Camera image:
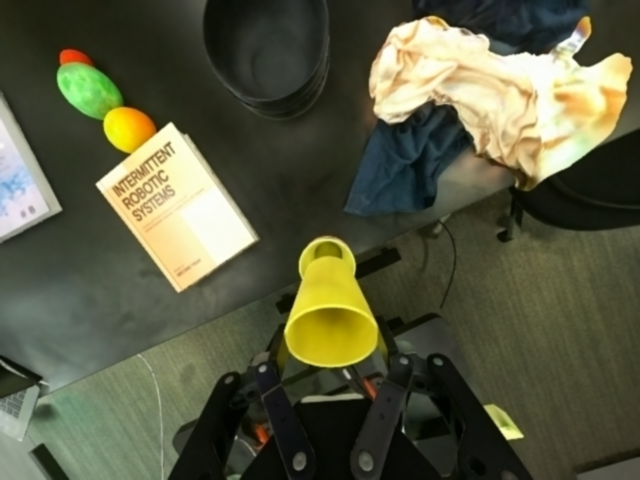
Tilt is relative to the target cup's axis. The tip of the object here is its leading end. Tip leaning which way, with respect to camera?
Toward the camera.

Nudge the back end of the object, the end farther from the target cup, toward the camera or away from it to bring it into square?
Toward the camera

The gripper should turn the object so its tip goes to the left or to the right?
So the tip goes to the right.

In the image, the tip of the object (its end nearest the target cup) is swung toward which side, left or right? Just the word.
left

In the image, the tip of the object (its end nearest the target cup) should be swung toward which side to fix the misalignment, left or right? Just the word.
right

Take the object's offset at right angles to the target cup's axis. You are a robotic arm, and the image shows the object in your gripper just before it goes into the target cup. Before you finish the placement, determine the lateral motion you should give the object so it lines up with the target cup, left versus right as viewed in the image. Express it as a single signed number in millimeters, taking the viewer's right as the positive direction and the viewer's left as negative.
-2.5 mm

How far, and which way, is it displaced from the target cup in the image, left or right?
2.5 mm right
